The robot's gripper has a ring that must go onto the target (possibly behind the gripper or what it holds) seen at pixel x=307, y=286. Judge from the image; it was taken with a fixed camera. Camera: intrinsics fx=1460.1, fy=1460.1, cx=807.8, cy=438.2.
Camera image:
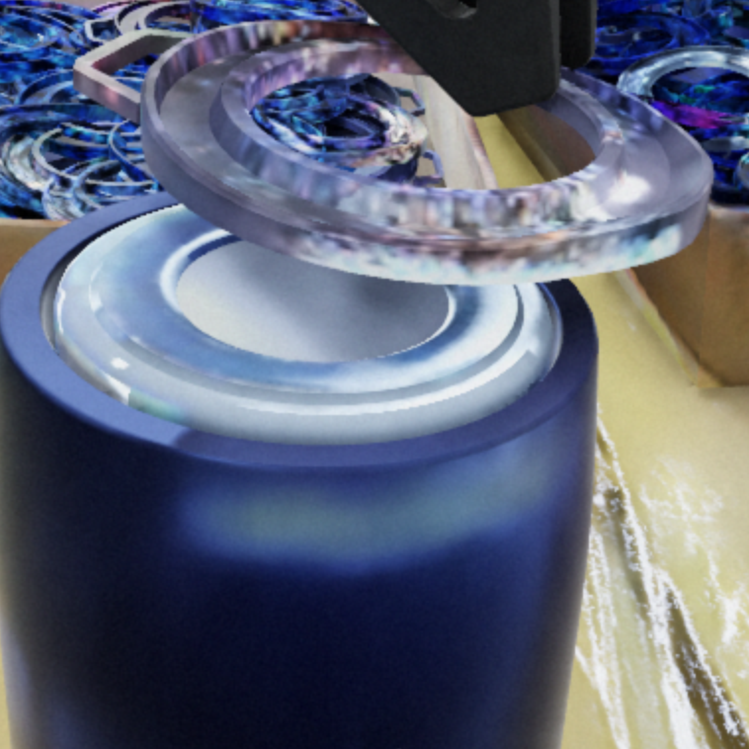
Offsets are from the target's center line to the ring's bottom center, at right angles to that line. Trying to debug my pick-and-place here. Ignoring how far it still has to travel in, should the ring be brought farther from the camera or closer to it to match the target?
Closer
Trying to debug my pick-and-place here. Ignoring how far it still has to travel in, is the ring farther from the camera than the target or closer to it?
Farther
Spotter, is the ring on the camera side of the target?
No
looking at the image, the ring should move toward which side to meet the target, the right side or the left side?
the left side
